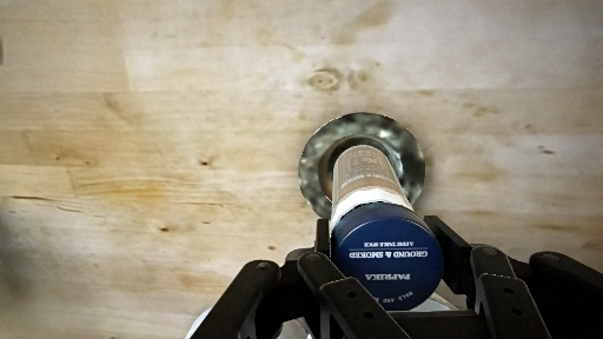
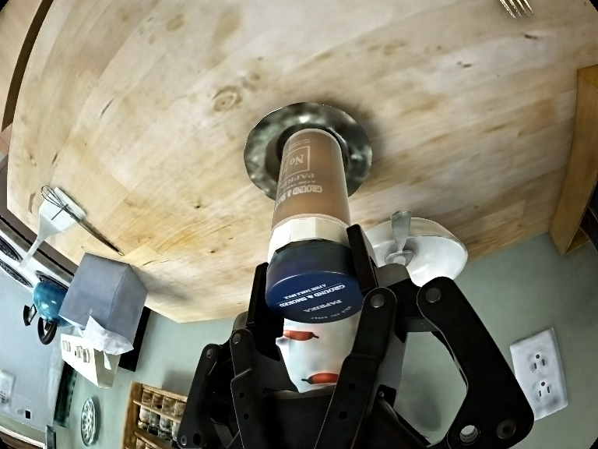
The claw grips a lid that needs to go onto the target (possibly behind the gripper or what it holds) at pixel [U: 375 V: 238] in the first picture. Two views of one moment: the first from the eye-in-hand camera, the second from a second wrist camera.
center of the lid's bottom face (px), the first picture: (380, 250)
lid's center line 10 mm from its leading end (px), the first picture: (384, 261)
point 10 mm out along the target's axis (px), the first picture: (378, 250)
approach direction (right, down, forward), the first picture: [0.10, -0.33, 0.94]
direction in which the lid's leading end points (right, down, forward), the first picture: [0.04, -0.26, 0.97]
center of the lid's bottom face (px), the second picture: (317, 275)
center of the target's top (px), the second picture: (311, 264)
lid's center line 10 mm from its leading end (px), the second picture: (317, 292)
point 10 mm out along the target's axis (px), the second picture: (311, 281)
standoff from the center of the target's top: 5.9 mm
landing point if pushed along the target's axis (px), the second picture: (317, 265)
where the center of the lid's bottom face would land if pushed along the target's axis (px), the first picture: (378, 244)

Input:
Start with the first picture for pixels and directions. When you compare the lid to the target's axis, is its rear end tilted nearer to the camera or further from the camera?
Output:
nearer

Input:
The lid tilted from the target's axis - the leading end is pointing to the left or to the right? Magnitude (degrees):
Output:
left, 5 degrees

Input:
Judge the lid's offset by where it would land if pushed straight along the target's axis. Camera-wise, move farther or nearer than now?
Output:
Nearer

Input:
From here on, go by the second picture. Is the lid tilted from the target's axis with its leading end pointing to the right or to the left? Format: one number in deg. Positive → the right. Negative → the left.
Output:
-1

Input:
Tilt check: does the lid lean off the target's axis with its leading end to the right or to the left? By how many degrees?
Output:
left, 1 degree
